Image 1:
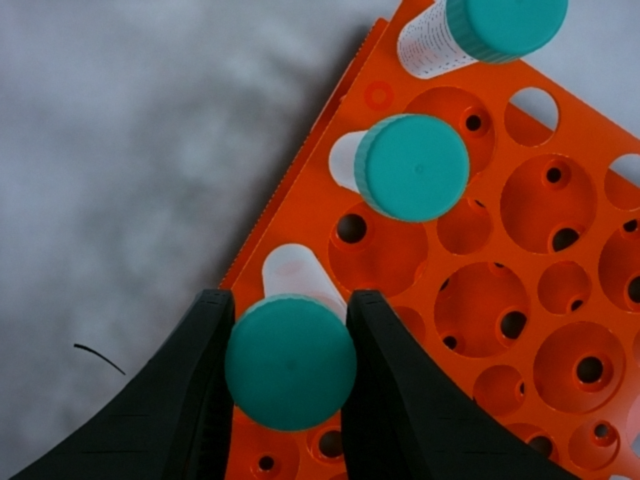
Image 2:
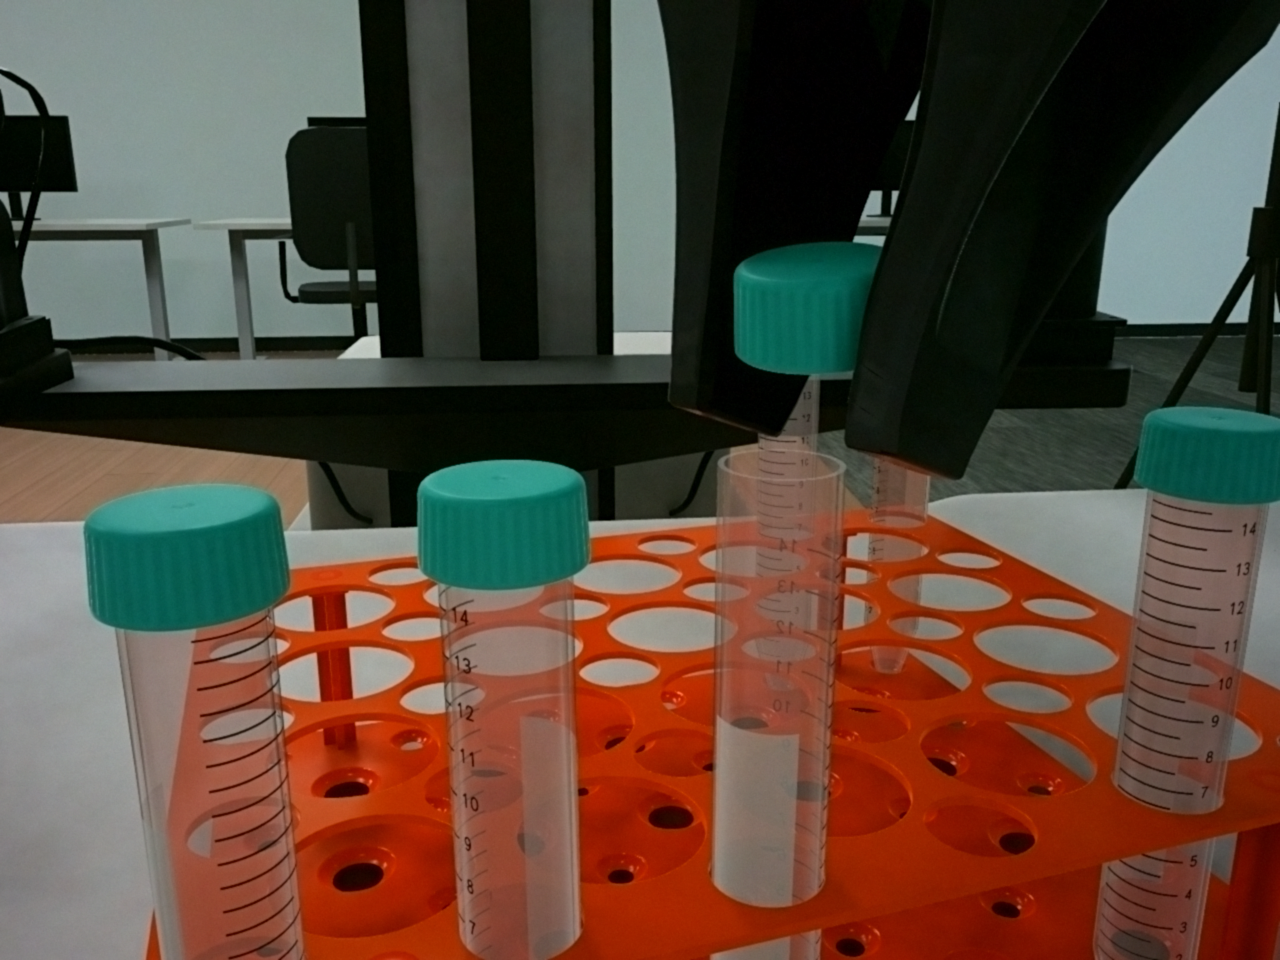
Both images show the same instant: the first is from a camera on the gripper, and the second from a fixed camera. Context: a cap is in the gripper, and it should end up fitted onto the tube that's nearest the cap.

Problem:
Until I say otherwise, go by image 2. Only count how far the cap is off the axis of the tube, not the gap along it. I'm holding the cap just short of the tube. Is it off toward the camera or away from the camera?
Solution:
It's off toward the camera.

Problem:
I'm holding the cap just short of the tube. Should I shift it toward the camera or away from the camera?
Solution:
I should shift it away from the camera.
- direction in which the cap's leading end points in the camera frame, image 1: [-0.08, 0.05, 1.00]
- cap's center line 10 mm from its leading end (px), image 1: [291, 365]
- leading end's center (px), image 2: [820, 345]
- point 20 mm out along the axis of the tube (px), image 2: [786, 311]
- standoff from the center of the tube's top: 16.3 mm

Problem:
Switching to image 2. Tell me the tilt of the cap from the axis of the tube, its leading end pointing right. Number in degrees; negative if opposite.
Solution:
4

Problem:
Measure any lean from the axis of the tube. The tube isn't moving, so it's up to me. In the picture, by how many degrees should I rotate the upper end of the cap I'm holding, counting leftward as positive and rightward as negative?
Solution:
-4°

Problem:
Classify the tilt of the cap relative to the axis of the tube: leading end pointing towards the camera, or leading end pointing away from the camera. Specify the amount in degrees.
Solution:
away, 11°
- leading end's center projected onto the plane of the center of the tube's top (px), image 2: [815, 472]
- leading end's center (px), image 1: [289, 357]
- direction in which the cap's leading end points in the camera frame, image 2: [0.10, 0.90, 0.42]
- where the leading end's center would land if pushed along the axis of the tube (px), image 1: [283, 330]
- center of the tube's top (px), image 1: [313, 334]
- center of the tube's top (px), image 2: [781, 464]
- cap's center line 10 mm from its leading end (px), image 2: [817, 265]
